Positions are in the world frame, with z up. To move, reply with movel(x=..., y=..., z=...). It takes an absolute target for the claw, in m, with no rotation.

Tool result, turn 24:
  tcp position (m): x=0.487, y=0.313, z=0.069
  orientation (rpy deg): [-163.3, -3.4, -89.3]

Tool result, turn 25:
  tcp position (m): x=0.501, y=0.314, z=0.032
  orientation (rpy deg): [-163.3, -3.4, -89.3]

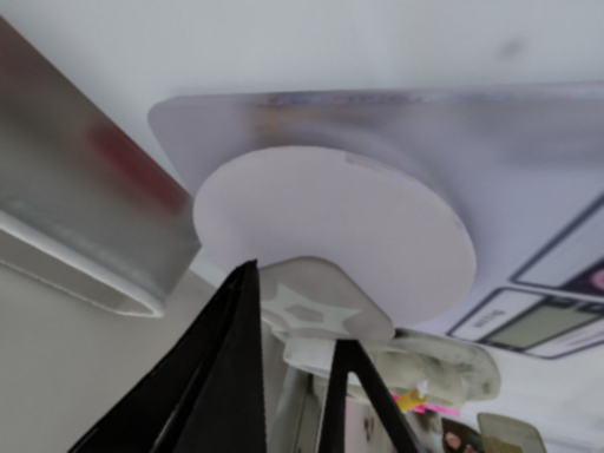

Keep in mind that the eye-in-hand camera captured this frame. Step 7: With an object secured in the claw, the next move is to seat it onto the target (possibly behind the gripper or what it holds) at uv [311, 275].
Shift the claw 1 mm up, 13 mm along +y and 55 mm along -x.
movel(x=0.446, y=0.327, z=0.033)

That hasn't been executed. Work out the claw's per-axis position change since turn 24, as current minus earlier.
x=0.014, y=0.001, z=-0.037

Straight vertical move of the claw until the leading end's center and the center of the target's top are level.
movel(x=0.501, y=0.314, z=0.028)

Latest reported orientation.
[-163.3, -3.4, -89.3]
